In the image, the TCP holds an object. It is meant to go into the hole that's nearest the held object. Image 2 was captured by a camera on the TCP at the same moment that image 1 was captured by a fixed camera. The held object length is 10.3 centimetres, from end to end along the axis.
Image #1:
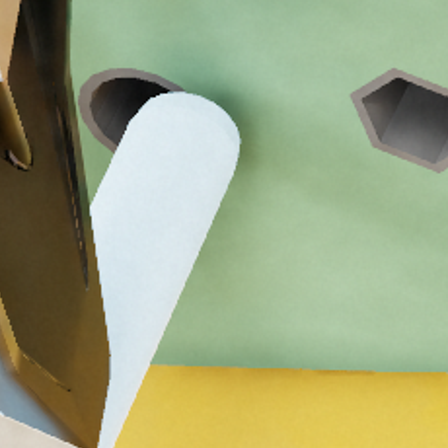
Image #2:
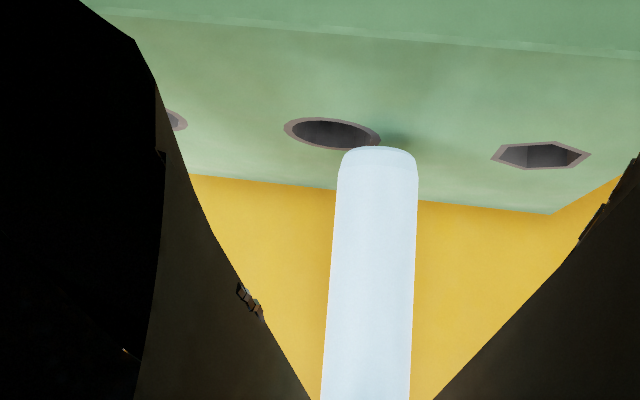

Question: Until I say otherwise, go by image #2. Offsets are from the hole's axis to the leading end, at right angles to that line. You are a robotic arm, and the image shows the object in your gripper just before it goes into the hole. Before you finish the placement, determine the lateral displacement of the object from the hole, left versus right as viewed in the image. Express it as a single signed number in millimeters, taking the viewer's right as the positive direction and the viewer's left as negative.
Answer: +8.6 mm
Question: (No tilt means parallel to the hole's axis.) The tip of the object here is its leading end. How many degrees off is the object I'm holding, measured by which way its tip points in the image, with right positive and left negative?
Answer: -3°
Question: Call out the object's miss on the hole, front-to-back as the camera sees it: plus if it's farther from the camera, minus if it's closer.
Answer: -3.2 mm
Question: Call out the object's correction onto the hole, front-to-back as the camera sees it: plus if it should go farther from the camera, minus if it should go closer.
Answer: +3.2 mm
